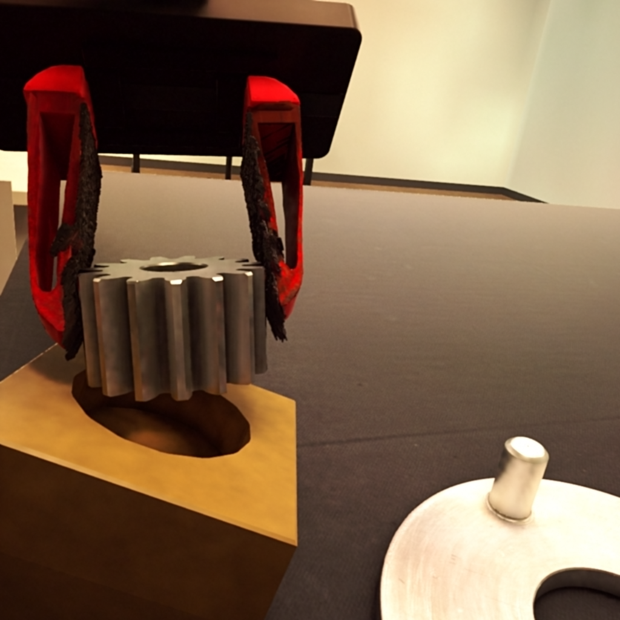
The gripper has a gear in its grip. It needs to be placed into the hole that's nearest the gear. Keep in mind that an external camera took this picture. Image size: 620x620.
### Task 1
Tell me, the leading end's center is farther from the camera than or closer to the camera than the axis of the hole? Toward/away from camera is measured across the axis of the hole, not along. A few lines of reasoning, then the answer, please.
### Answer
Leading end at [179, 370], hole at [165, 405]
Gap along the axis ≈ 8.8 mm
Pushed straight in, it lands at [167, 402]
Its miss has a component of 3.8 px farther from the camera
Scale that way ≈ 1.75 px/mm
Offset = 3.8 / 1.75 = 2.2 mm
Answer: Farther
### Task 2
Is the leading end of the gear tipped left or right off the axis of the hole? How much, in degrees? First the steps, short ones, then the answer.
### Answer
Leading end at [179, 370]
20 mm back along its center line: [175, 288]
If it were straight, that would be at [208, 295]
The difference has a component of 33.1 px left
At about 4.33 px/mm, that's 33.1 / 4.33 = 7.6 mm
Its rear end leans asin(7.6 / 20) = 22° that way, so its leading end points right
Answer: Right, 22°
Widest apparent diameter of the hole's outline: 187 px
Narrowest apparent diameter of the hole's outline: 79 px
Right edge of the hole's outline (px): [251, 434]
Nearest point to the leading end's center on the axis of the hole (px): [178, 373]
